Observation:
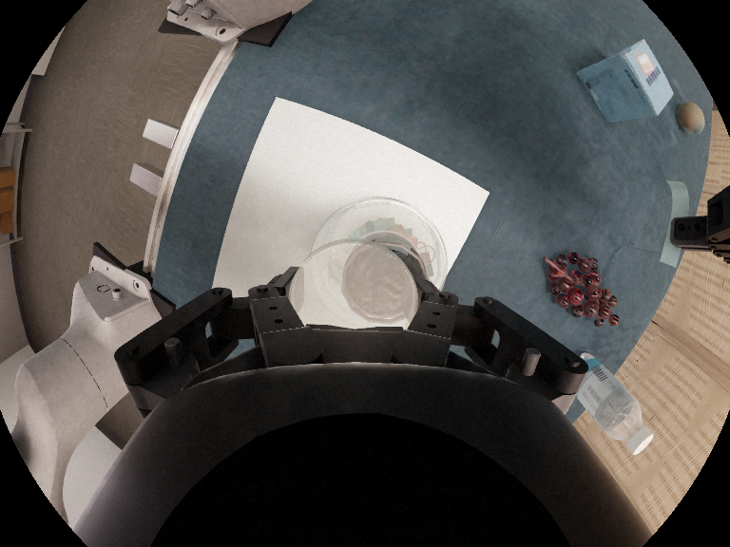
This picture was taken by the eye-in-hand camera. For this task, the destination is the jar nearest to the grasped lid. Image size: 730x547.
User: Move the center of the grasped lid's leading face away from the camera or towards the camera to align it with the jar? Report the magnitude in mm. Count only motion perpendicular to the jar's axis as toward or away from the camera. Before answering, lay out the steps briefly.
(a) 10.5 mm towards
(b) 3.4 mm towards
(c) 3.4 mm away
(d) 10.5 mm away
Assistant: Leading end at [353, 300], jar at [384, 285]
Gap along the axis ≈ 33.6 mm
Pushed straight on, it lands at [358, 277]
Its miss has a component of 5.5 px towards the camera
Scale that way ≈ 1.61 px/mm
Offset = 5.5 / 1.61 = 3.4 mm
Answer: c
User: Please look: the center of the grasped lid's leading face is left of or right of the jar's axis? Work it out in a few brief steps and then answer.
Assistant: Leading end at [353, 300], jar at [384, 285]
Gap along the axis ≈ 33.6 mm
Pushed straight on, it lands at [358, 277]
Its miss has a component of 26.7 px left
Scale that way ≈ 1.7 px/mm
Offset = 26.7 / 1.7 = 15.7 mm
Answer: Left
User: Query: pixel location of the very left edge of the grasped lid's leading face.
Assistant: [291, 295]
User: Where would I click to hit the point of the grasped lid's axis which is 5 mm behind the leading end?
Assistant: [353, 304]
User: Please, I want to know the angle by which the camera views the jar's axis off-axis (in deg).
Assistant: 20°
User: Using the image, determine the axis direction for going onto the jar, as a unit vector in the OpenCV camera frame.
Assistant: [0.05, -0.30, 0.95]
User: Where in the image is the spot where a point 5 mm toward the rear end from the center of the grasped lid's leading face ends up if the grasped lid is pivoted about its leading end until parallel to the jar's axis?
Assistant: [352, 304]
